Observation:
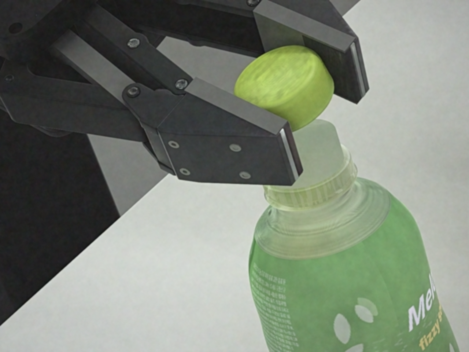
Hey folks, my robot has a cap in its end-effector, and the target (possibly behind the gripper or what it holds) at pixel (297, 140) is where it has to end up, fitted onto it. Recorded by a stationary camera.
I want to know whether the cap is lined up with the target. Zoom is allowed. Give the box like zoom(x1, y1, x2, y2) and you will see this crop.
zoom(230, 40, 380, 190)
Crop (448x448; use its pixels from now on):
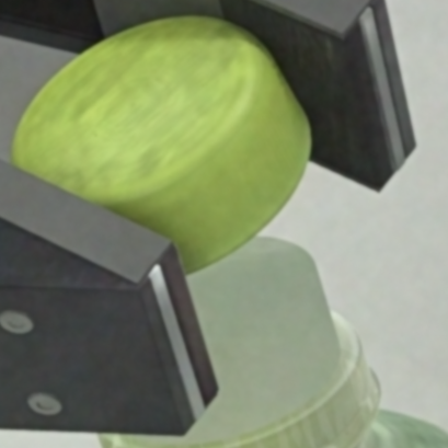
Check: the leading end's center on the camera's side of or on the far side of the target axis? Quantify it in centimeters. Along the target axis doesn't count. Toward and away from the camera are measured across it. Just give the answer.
Far side, 0.09 cm
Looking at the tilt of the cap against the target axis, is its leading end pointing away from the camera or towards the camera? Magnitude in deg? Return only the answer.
Away, 9 degrees
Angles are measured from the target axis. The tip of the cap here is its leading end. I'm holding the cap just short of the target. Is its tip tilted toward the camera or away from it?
Away from the camera.
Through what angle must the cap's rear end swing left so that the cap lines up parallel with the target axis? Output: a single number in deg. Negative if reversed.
-9
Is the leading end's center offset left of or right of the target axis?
Right
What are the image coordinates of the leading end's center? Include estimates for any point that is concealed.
(177, 184)
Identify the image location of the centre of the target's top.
(200, 300)
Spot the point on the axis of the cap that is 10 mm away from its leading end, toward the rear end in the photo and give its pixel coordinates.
(139, 117)
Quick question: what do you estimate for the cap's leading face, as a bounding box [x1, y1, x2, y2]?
[45, 83, 311, 290]
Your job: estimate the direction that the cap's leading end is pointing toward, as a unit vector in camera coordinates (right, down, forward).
[0.42, 0.67, 0.61]
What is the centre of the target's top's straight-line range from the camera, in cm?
46.6 cm
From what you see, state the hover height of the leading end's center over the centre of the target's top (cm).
1.37 cm
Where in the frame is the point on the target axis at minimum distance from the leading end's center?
(165, 192)
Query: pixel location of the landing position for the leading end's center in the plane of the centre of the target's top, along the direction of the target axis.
(211, 292)
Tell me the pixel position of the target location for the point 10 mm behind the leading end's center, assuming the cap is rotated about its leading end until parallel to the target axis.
(151, 104)
